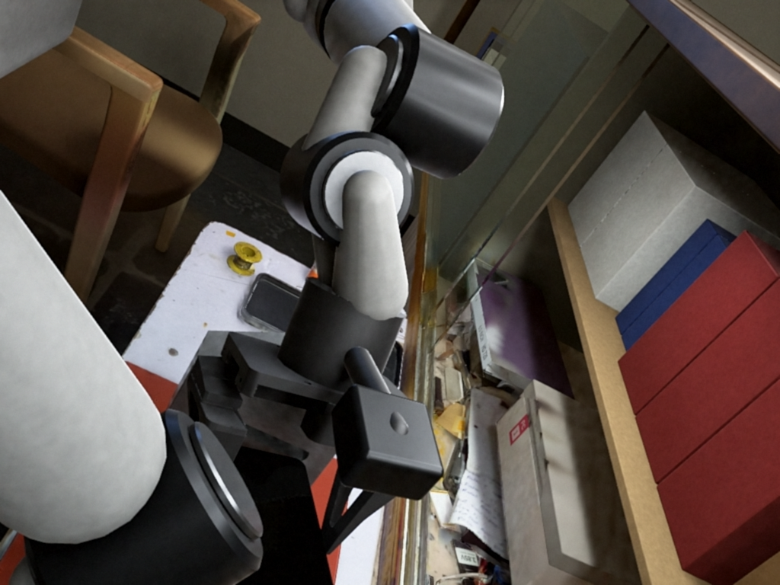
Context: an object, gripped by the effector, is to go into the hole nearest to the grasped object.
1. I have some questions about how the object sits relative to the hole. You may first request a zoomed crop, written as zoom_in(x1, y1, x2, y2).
zoom_in(120, 325, 380, 585)
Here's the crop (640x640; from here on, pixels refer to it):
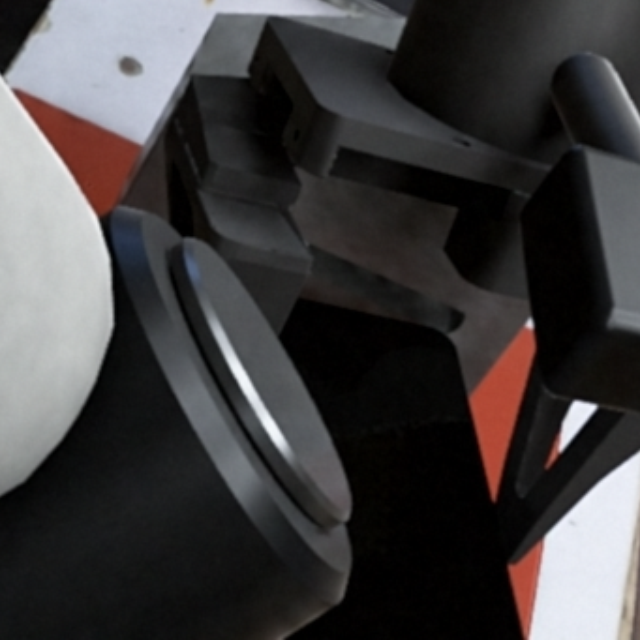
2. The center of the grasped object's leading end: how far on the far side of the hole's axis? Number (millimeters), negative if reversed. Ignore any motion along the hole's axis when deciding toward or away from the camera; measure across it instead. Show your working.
Leading end at (314, 308), hole at (326, 266)
Gap along the axis ≈ 17.5 mm
Pushed straight in, it lands at (328, 261)
Its miss has a component of 5.4 px towards the camera
Scale that way ≈ 2.72 px/mm
Offset = 5.4 / 2.72 = 2.0 mm
Answer: -2.0
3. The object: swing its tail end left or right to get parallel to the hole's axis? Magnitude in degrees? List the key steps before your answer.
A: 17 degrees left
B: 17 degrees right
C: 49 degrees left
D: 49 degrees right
Leading end at (314, 308)
50 mm back along its center line: (336, 455)
If it were straight, that would be at (268, 462)
The difference has a component of 62.3 px right
At about 4.29 px/mm, that's 62.3 / 4.29 = 14.5 mm
Its tail end leans asin(14.5 / 50) = 17° that way, so its leading end points left
Answer: A
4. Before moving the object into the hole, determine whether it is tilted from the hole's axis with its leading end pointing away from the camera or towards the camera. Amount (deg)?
6 degrees away
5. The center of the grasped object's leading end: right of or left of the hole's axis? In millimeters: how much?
0.3 mm right
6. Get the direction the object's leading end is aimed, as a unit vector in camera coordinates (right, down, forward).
[-0.26, -0.51, 0.82]
